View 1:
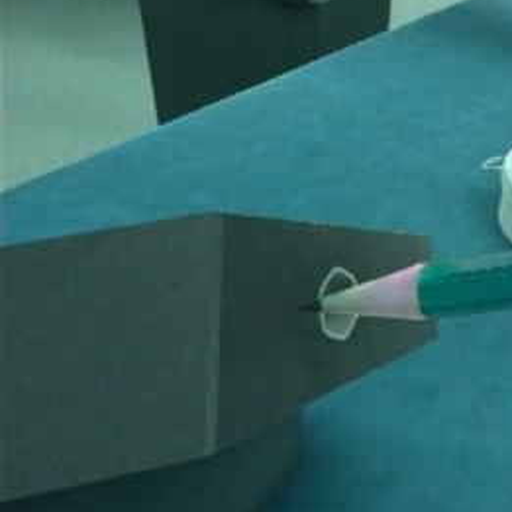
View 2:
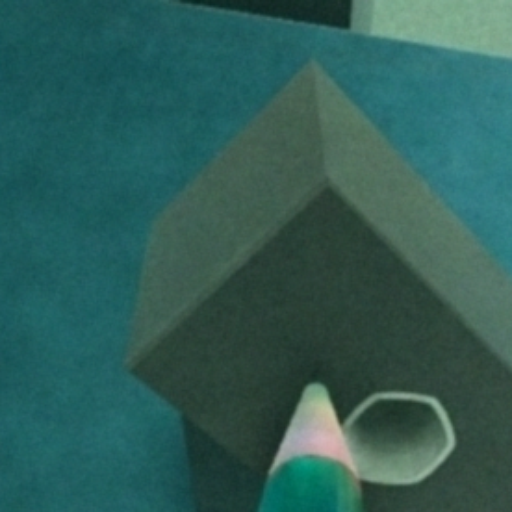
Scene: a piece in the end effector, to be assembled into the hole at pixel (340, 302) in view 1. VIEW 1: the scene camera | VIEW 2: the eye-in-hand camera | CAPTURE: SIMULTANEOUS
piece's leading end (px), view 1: (300, 307)
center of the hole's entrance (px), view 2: (396, 439)
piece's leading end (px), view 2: (316, 371)
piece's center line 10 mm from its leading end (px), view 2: (313, 445)
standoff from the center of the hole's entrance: 1.2 mm
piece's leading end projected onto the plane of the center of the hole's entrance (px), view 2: (315, 364)
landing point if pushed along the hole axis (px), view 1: (290, 309)

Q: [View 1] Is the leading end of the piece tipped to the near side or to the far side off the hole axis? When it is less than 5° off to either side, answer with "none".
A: none

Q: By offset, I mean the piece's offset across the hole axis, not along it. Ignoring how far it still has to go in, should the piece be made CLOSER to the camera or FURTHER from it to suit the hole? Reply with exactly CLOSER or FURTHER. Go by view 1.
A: FURTHER

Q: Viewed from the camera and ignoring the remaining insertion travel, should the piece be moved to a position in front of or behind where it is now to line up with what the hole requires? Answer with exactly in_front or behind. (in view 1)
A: behind

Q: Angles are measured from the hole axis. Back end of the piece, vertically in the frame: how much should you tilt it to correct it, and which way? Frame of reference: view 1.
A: 3°, up

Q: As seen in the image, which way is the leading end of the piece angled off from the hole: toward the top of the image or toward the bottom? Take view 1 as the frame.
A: top

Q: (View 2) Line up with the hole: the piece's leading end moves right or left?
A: right

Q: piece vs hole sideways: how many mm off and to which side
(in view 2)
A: 6.1 mm, left

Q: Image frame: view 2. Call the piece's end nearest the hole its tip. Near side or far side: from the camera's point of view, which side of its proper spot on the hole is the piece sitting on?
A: Near side
